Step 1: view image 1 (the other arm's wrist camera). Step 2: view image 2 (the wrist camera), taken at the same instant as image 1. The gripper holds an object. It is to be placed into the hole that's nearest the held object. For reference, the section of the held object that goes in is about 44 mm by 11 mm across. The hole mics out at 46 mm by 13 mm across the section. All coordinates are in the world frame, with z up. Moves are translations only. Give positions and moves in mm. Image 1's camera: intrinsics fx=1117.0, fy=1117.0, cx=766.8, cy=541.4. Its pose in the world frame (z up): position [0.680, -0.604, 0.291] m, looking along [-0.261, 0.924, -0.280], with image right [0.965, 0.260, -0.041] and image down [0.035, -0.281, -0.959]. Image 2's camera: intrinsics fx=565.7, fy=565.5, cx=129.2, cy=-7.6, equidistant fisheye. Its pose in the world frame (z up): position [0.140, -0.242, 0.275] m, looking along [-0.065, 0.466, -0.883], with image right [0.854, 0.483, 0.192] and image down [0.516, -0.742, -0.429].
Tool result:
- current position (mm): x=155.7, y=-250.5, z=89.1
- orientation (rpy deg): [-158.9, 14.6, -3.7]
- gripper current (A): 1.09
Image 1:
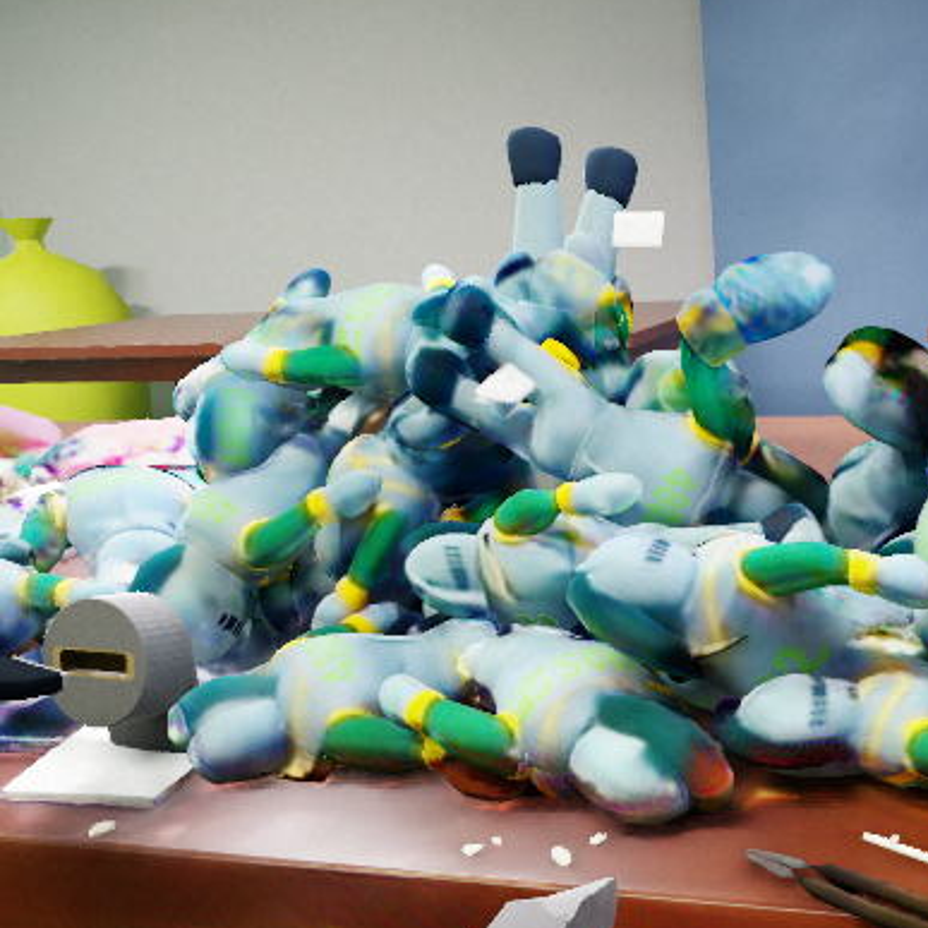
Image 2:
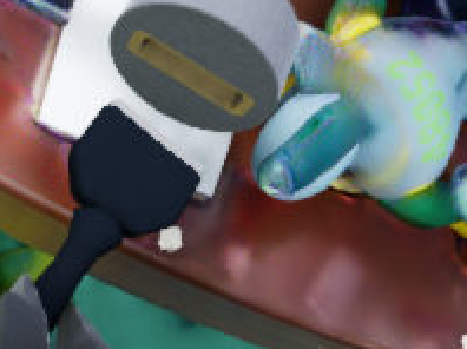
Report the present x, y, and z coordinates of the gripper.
x=155.7, y=-250.5, z=89.1
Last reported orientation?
[-158.9, 14.6, -3.7]
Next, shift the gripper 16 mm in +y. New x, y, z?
x=155.7, y=-234.5, z=89.1
